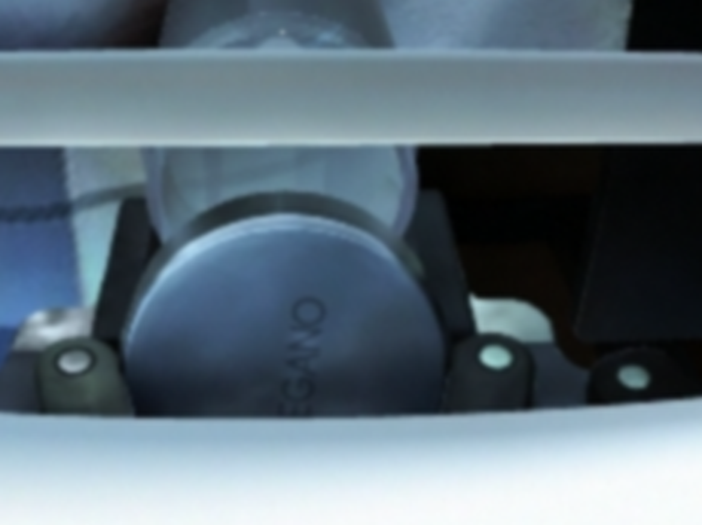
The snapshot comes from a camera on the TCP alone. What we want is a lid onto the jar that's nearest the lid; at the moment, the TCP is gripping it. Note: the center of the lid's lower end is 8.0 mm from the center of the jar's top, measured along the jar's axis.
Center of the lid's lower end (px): (284, 336)
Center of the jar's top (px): (281, 192)
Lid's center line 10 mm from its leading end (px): (285, 366)
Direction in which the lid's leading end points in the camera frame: [0.00, -0.21, 0.98]
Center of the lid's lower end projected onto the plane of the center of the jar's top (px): (283, 302)
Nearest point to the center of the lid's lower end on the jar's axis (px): (283, 223)
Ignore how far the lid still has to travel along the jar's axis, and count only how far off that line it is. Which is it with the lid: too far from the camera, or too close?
Too far from the camera, 19.5 mm.
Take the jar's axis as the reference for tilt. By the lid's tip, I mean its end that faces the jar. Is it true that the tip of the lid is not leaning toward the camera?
Yes
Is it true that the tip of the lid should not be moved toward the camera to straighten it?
No
